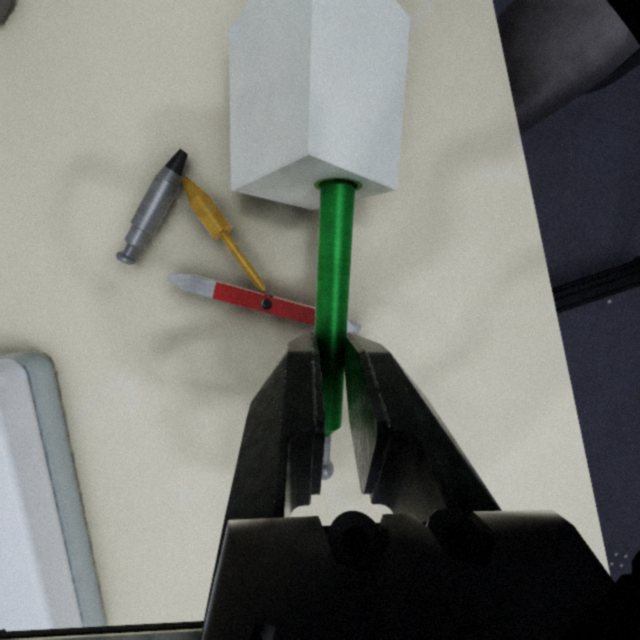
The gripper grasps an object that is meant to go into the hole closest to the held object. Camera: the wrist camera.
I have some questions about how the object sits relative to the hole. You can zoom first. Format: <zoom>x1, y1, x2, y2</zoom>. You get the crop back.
<zoom>250, 130, 430, 310</zoom>
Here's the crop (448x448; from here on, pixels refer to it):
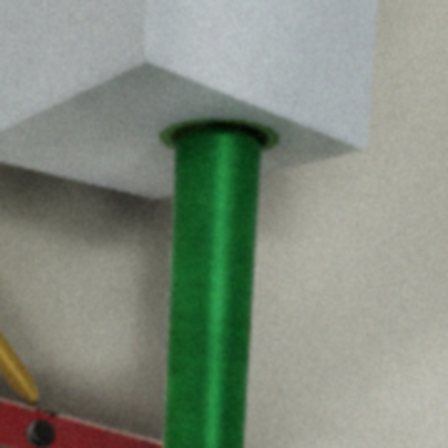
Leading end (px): x=218, y=140
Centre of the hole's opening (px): x=219, y=139
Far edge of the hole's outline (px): x=218, y=154
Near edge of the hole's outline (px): x=219, y=122
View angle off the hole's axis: 73°
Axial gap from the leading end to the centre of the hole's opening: 1.0 mm
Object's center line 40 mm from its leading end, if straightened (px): x=206, y=428
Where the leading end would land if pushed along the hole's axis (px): x=218, y=133
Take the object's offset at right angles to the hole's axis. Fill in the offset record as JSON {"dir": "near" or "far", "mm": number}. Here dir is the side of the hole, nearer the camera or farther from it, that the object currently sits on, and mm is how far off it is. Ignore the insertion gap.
{"dir": "near", "mm": 2.6}
